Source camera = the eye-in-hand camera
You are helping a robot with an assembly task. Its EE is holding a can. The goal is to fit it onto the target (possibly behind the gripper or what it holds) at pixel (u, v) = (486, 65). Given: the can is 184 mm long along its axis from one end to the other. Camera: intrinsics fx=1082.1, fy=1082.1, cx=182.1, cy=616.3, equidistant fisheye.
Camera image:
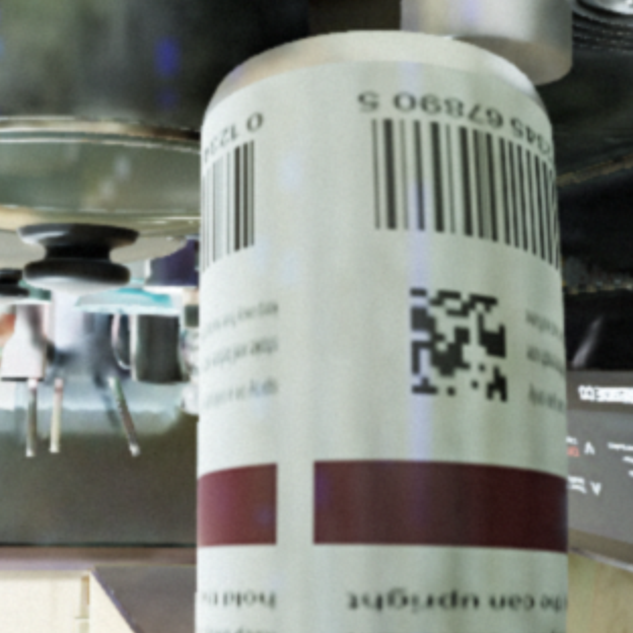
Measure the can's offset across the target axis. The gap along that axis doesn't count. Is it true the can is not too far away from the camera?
No
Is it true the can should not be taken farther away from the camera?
Yes
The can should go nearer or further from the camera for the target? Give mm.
Nearer, 3.3 mm.
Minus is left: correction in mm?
16.8 mm
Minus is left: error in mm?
-16.8 mm
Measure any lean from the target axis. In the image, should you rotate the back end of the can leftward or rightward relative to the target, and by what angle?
Leftward, 4°
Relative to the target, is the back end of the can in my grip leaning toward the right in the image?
Yes
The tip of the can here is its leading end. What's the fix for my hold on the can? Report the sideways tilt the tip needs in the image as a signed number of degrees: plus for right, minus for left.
4°
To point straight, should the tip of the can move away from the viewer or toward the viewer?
toward
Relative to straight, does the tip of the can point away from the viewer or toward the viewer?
away
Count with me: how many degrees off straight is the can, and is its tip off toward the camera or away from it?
10 degrees, away from the camera.
